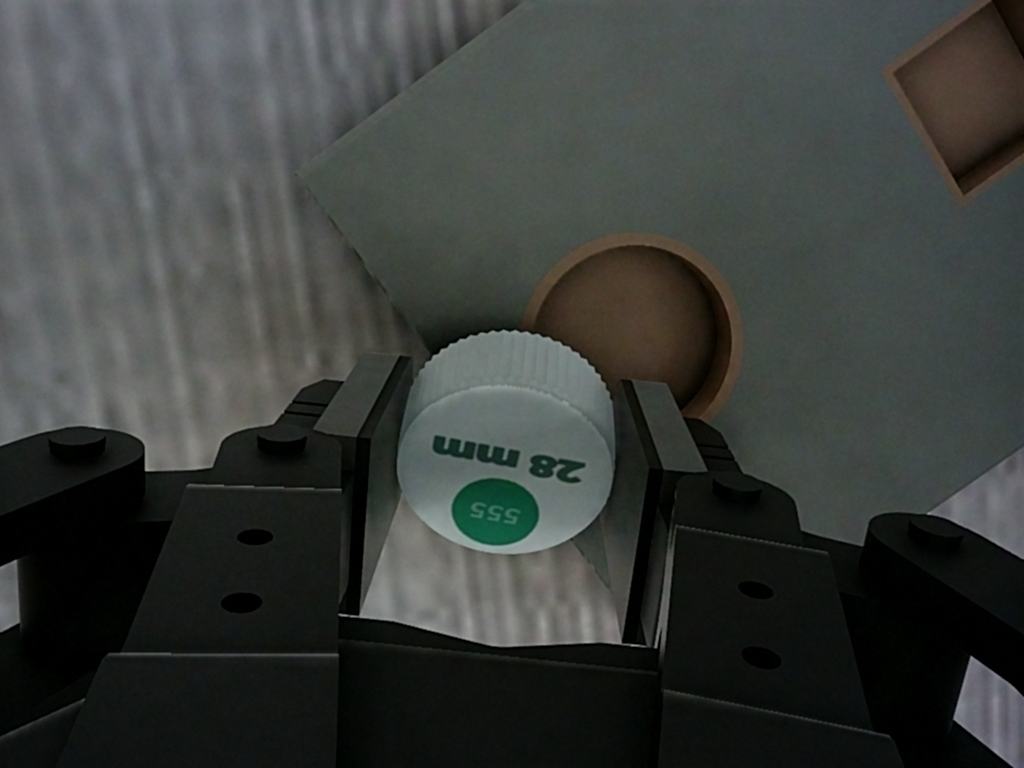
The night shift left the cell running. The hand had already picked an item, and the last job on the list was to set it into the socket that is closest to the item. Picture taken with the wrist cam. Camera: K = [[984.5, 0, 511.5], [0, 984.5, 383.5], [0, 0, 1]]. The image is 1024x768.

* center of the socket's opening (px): [632, 348]
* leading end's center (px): [509, 419]
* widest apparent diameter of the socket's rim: 206 px
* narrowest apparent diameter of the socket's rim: 196 px
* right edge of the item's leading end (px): [614, 425]
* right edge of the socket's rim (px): [731, 346]
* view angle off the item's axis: 34.9°
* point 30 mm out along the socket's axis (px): [682, 388]
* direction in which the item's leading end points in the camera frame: [0.05, -0.54, 0.84]
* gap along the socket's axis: 6.9 mm
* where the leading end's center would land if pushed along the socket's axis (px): [505, 409]
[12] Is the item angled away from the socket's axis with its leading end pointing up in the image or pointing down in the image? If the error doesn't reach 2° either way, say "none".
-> up
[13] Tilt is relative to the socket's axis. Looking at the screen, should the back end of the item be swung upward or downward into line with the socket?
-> upward
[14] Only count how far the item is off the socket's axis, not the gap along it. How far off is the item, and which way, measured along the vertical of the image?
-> 9.3 mm toward the bottom
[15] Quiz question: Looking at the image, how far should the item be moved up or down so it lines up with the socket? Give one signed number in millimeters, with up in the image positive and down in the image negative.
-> +9.3 mm
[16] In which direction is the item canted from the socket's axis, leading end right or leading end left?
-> right
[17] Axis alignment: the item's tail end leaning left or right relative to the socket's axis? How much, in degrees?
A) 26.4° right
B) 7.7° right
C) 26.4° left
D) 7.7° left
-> D
